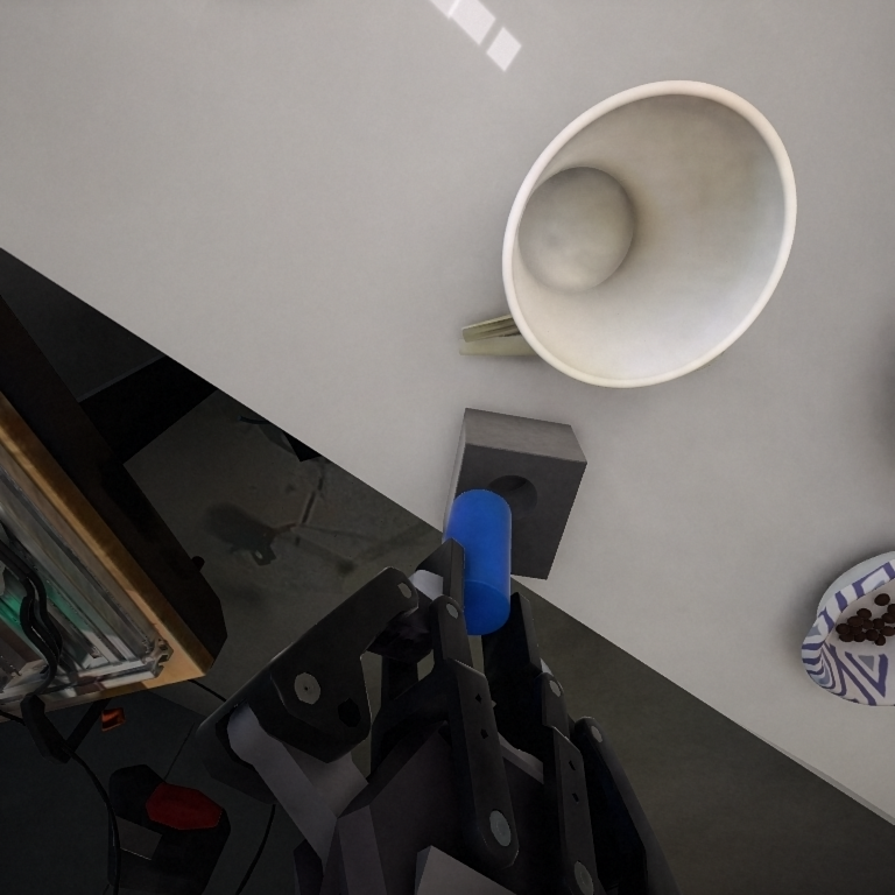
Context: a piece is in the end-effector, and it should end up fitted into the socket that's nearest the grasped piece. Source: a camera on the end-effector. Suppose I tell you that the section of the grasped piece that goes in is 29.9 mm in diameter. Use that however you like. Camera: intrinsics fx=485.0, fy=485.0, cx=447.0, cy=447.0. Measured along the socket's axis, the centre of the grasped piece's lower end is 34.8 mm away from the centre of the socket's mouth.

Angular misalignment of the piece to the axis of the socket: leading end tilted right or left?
right

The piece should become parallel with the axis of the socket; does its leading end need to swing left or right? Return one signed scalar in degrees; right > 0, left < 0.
-5.0

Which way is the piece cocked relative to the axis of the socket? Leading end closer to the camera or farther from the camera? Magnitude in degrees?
closer, 1.3°

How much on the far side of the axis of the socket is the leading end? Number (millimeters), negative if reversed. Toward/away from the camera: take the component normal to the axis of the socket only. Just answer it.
-15.5

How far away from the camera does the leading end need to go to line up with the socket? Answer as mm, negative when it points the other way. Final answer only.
15.5
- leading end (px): (480, 514)
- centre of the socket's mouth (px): (510, 498)
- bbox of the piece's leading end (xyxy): [449, 489, 511, 538]
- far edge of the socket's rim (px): (512, 520)
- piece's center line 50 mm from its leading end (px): (473, 591)
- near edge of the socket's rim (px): (508, 475)
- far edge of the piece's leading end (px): (483, 538)
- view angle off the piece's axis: 37.1°
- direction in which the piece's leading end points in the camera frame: [0.12, -0.49, 0.87]
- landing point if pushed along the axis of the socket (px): (478, 477)
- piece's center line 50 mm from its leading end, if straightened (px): (483, 588)
